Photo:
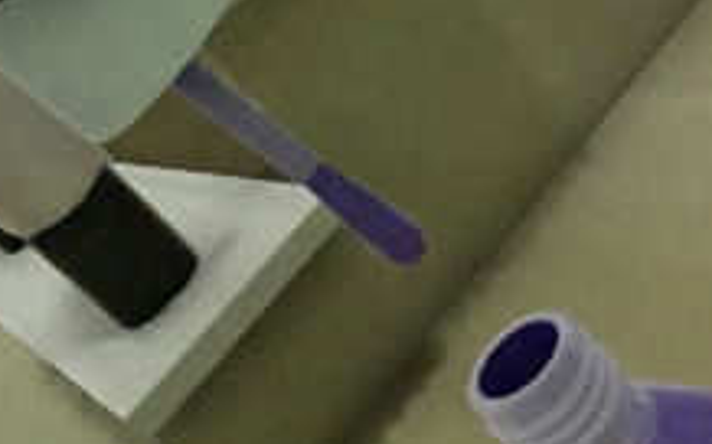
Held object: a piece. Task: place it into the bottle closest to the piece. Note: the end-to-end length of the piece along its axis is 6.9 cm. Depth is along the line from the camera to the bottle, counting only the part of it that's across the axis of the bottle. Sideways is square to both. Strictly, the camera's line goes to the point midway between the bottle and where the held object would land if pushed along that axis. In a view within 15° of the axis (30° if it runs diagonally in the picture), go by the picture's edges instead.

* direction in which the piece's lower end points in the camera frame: [0.70, 0.59, 0.40]
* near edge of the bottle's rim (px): (535, 377)
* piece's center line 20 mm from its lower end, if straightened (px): (263, 91)
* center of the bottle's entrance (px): (517, 358)
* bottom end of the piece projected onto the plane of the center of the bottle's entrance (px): (509, 351)
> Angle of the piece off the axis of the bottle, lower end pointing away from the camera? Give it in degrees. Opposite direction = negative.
0
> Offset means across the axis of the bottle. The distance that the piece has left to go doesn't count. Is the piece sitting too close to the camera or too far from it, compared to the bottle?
Too far
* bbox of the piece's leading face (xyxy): [400, 234, 431, 271]
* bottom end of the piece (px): (416, 253)
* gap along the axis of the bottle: 13.8 mm
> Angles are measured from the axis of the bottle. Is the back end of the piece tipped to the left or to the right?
left
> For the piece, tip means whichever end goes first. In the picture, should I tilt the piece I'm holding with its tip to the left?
Yes
